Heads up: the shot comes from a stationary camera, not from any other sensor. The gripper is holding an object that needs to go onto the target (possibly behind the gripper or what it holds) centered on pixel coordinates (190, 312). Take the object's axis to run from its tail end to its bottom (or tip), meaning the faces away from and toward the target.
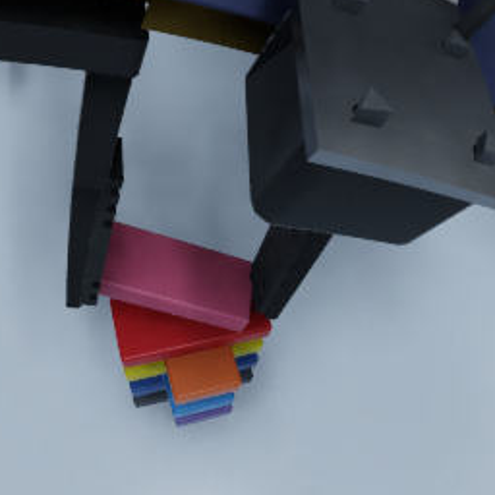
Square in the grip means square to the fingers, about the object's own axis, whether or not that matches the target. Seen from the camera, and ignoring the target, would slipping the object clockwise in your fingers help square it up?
No

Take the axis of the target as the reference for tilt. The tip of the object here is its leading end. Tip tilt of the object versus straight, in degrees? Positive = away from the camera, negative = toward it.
-5°

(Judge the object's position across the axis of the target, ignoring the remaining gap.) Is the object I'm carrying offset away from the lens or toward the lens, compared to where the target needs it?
It's offset away from the lens.

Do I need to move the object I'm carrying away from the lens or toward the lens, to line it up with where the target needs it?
I need to move it toward the lens.

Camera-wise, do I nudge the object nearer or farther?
nearer

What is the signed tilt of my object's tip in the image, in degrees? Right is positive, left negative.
-14°

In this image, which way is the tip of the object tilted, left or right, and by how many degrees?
Left, 14 degrees

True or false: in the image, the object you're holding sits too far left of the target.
True

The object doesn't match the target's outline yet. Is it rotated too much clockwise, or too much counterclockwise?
It's rotated too much clockwise.
